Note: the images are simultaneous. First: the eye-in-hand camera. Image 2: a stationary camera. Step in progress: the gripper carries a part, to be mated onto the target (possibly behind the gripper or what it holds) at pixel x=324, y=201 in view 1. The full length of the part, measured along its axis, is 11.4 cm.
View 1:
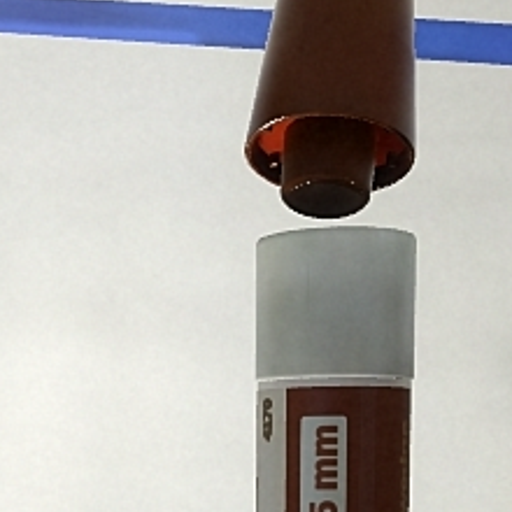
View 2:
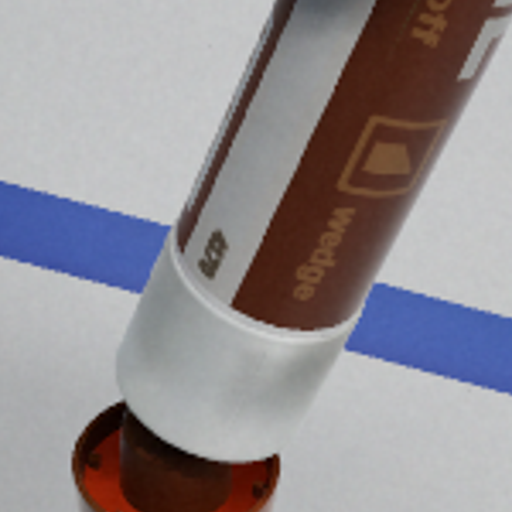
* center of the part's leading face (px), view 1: (335, 238)
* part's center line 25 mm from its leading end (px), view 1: (332, 461)
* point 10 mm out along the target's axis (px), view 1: (315, 285)
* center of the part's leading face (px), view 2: (209, 389)
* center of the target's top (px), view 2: (177, 420)
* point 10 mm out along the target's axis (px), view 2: (179, 340)
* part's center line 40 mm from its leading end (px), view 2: (372, 53)
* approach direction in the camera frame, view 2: [-0.12, 0.70, 0.71]
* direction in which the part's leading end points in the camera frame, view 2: [-0.41, 0.66, 0.63]
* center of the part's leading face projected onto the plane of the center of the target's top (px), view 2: (208, 414)
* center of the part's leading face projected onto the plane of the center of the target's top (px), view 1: (338, 212)
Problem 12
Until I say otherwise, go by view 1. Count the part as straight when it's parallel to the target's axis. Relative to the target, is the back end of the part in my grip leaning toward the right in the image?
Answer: Yes
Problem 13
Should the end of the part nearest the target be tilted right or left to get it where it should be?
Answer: right
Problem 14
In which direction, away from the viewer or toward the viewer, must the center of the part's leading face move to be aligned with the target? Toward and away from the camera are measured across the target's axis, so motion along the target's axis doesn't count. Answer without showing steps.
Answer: toward
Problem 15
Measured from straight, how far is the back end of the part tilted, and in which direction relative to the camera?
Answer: 17°, away from the camera
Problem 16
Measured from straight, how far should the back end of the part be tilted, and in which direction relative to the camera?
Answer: 17°, toward the camera
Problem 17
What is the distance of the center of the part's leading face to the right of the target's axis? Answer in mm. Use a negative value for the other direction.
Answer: 1.7
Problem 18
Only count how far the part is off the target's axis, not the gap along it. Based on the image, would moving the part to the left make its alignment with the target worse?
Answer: No
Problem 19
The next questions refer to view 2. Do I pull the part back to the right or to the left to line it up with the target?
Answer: left
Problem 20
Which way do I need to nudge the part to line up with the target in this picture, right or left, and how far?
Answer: Left, 2.7 mm
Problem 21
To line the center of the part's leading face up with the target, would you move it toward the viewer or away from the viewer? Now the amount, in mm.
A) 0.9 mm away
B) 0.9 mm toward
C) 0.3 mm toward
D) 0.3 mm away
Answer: B
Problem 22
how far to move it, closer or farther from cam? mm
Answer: closer, 0.9 mm
